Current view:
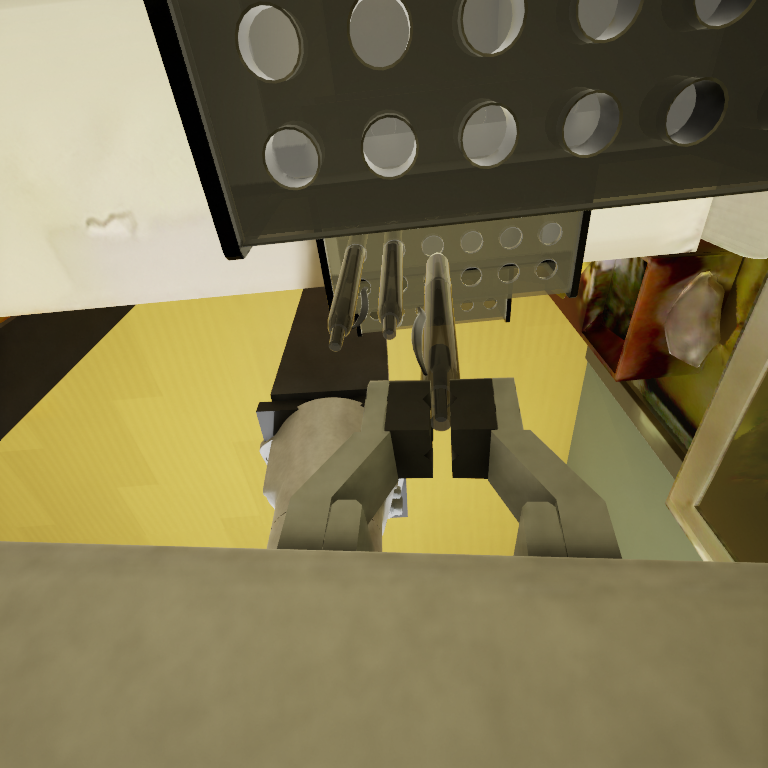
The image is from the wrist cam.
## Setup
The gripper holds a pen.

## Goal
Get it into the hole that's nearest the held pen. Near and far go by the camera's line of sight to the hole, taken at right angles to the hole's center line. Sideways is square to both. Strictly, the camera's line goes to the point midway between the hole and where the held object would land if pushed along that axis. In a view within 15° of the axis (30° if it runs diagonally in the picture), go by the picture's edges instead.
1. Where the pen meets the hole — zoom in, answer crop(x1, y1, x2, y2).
crop(380, 200, 480, 300)
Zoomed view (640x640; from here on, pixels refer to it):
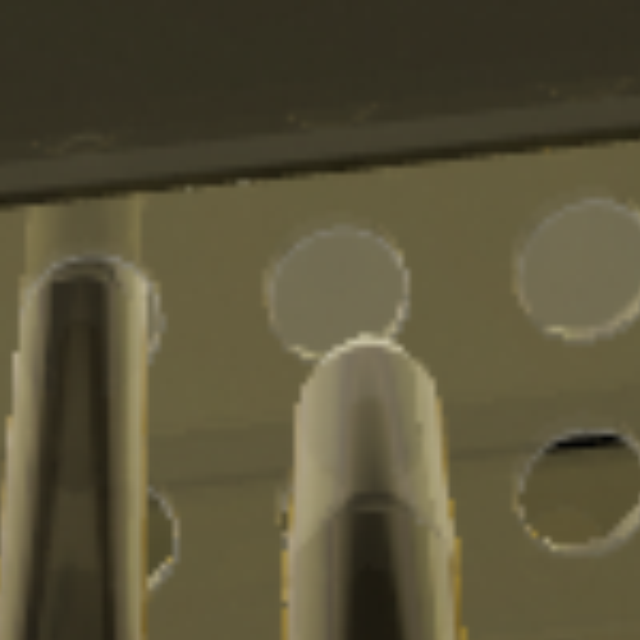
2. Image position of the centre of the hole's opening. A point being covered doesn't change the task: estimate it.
[339, 299]
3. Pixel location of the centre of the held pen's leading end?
[366, 357]
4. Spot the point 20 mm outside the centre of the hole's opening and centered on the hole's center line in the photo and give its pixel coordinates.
[368, 384]
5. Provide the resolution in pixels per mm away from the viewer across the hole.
11.8
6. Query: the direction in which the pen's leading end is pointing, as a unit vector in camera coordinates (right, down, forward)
[0.10, -0.51, 0.86]
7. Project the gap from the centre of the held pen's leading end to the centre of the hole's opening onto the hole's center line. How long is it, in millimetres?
16.4 mm
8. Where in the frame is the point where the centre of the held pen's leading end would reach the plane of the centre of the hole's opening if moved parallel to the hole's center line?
[343, 289]
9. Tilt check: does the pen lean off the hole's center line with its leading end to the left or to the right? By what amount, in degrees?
5° right
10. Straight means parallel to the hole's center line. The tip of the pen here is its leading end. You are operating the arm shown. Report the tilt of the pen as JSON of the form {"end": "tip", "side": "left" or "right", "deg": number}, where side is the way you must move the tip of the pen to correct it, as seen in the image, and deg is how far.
{"end": "tip", "side": "left", "deg": 5}
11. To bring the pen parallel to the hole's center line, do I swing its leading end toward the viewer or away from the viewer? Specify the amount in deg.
7° toward
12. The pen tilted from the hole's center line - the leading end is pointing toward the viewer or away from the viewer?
Away
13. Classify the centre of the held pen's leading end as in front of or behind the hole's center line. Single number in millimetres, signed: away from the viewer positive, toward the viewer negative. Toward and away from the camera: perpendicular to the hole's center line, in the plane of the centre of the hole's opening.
-0.7
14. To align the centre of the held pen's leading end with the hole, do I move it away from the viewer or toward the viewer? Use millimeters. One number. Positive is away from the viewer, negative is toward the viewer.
0.7
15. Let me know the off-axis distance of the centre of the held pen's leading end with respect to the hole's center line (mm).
0.9
